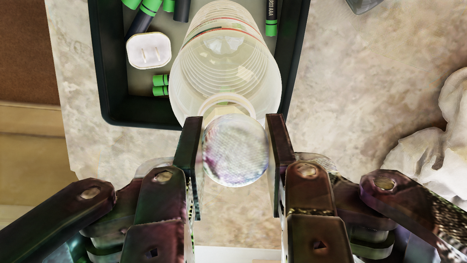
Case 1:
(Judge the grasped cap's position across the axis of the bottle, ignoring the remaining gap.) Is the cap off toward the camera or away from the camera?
toward the camera

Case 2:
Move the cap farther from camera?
Yes

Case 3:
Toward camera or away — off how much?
3 mm toward the camera.

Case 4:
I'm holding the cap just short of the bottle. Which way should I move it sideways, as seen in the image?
Left.

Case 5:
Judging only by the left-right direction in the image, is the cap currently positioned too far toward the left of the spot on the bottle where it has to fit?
No

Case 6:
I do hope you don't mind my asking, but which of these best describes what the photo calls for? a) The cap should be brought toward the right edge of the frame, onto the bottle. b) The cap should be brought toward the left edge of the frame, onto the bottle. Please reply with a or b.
b

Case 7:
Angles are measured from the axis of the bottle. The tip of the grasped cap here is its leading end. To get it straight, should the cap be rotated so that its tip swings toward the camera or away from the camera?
Toward the camera

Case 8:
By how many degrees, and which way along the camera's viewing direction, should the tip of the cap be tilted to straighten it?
11° toward the camera

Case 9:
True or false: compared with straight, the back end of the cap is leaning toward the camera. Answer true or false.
true
